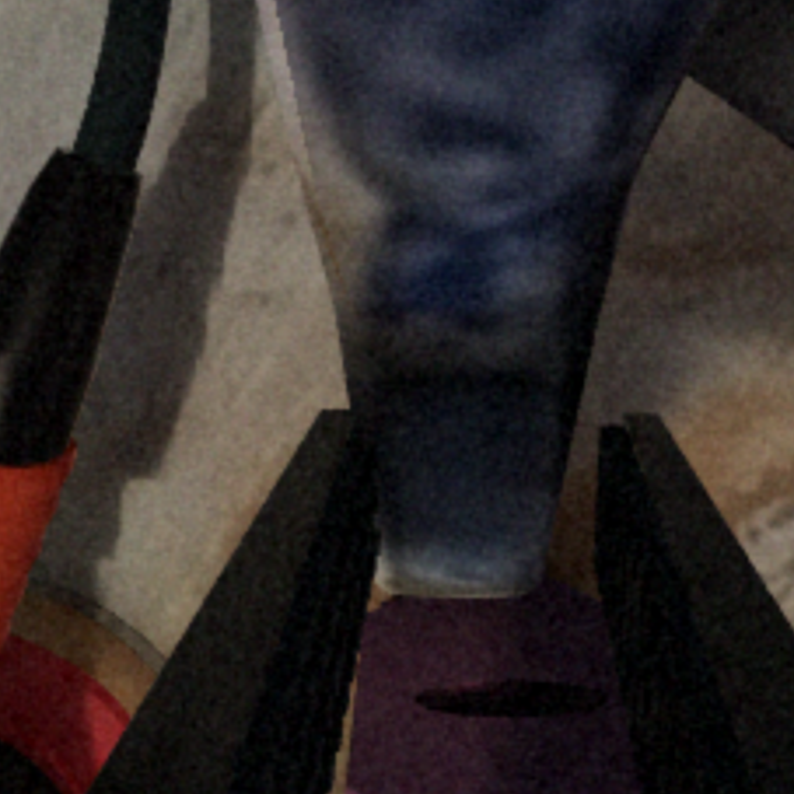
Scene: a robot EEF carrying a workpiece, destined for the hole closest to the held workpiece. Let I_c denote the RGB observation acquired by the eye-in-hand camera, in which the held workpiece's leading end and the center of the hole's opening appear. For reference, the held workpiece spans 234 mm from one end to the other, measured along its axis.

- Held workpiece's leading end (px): (456, 594)
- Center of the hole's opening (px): (513, 698)
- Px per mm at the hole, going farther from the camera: 5.8
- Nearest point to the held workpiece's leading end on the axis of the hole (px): (519, 664)
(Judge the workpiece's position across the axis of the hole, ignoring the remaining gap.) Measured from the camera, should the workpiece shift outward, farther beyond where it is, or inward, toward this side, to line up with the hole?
Inward
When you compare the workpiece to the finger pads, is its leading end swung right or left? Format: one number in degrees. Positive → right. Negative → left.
-3
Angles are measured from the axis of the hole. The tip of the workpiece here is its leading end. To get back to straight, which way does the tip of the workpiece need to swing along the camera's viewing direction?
Toward the camera
